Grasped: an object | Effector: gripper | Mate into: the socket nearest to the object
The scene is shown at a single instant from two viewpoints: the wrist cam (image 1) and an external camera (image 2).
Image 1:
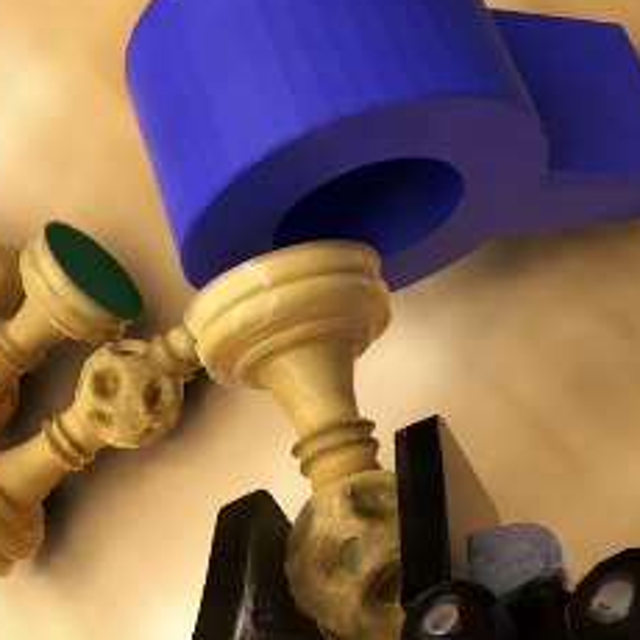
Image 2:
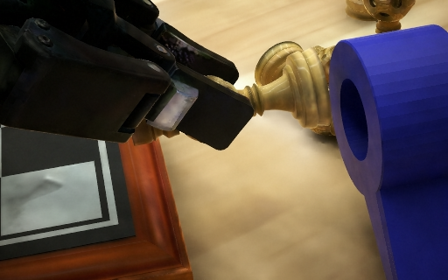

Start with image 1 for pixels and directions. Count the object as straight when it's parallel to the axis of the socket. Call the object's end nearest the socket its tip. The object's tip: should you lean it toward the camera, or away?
away

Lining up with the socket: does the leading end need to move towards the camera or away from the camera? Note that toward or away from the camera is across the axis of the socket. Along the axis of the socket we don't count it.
away
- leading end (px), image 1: [283, 291]
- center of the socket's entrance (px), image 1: [369, 217]
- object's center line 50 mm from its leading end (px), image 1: [391, 606]
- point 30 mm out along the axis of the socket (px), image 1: [434, 384]
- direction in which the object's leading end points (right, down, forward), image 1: [-0.32, -0.88, 0.35]
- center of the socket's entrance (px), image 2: [353, 119]
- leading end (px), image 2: [319, 86]
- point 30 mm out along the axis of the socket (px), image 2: [277, 134]
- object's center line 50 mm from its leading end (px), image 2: [193, 114]
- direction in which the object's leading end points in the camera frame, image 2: [0.97, -0.22, 0.09]
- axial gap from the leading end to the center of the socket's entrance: 8.8 mm
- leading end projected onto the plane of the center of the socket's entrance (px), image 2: [340, 82]
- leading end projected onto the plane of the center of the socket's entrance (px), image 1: [266, 243]

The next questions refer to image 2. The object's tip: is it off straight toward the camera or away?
Toward, by 3°.

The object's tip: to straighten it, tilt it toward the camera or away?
Away, by 3°.

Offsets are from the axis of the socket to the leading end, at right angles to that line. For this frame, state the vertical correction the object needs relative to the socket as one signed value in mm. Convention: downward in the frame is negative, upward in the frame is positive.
-15.0 mm
